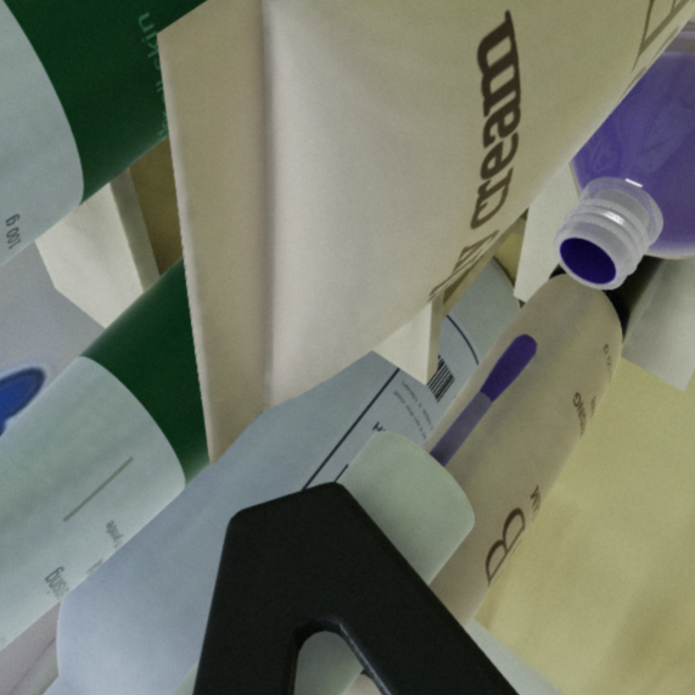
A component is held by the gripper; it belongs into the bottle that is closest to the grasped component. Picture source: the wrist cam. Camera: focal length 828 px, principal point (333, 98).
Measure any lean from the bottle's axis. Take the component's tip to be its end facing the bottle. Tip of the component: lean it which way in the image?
Left
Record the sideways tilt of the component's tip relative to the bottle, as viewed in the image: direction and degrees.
Right, 2.8°
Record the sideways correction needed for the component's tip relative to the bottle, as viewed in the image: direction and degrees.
Left, 2.8°
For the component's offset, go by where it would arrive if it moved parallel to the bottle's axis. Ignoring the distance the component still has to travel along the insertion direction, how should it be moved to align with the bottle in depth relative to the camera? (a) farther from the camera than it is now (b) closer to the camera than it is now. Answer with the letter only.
b
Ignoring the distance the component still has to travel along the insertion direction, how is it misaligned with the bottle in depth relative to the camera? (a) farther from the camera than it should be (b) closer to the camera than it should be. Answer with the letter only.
a
